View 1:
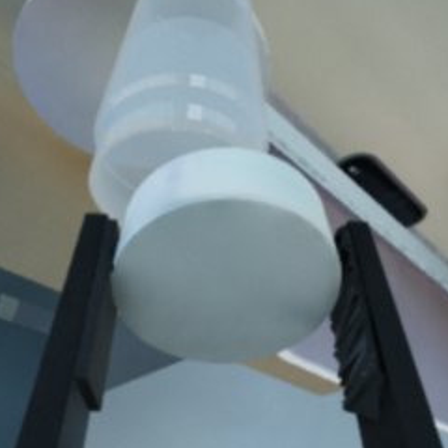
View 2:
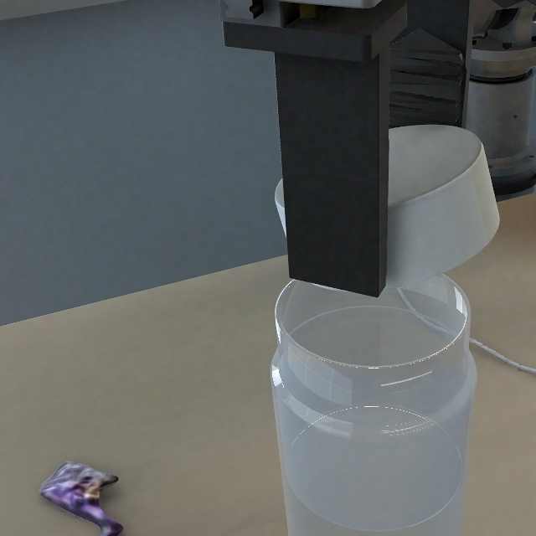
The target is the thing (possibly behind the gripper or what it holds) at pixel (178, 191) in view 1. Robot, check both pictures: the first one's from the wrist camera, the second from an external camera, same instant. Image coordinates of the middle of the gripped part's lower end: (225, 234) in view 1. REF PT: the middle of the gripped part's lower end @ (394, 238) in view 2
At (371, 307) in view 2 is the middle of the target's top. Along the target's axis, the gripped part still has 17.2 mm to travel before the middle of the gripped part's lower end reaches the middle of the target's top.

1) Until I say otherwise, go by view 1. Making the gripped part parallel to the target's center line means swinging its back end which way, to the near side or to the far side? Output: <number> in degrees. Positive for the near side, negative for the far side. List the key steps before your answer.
Leading end at (225, 234)
20 mm back along its center line: (227, 276)
If it were straight, that would be at (226, 286)
The difference has a component of 8.4 px to the near side
At about 1.65 px/mm, that's 8.4 / 1.65 = 5.1 mm
Its back end leans asin(5.1 / 20) = 15° that way, so its leading end points to the far side
=> -15

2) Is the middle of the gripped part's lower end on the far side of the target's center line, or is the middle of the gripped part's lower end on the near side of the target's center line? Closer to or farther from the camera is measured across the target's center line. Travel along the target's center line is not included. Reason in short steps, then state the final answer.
View 1: leading end at (225, 234), target at (178, 191)
View 2: leading end at (394, 238), target at (371, 307)
Let g be the gap along the axis, d the offset away from view 1's camera, and s the offset to the right in view 1
s ≈ 17.3 mm
In view 1 it looks 13.4 mm out along the axis: 0.76 g + 0.65 d - 0.04 s = 13.4
In view 2 it looks 7.4 mm across the axis (right is positive): 0.94 d + 0.34 s = 7.4
Solving: g = 17.2 mm, d = 1.6 mm
=> Far side
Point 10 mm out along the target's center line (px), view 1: (176, 213)
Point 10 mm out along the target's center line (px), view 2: (371, 282)
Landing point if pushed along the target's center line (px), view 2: (393, 280)
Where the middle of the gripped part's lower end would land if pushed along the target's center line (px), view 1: (224, 196)
